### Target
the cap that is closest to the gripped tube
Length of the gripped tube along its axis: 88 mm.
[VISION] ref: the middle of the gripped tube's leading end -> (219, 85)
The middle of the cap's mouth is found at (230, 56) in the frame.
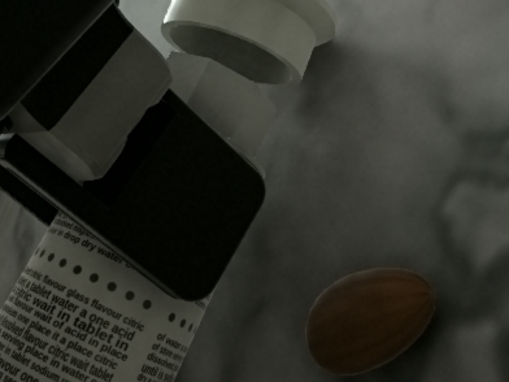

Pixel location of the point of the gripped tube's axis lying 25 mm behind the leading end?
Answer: (154, 210)
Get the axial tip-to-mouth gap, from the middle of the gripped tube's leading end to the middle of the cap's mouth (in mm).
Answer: 6 mm
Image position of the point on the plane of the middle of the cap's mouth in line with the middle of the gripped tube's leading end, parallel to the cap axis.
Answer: (231, 55)
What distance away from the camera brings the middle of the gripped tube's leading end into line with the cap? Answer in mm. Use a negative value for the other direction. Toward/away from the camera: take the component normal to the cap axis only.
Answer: 0
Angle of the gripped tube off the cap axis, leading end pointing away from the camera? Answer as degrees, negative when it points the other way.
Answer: +5
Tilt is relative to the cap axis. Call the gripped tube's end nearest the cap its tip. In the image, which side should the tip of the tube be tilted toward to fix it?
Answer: Left
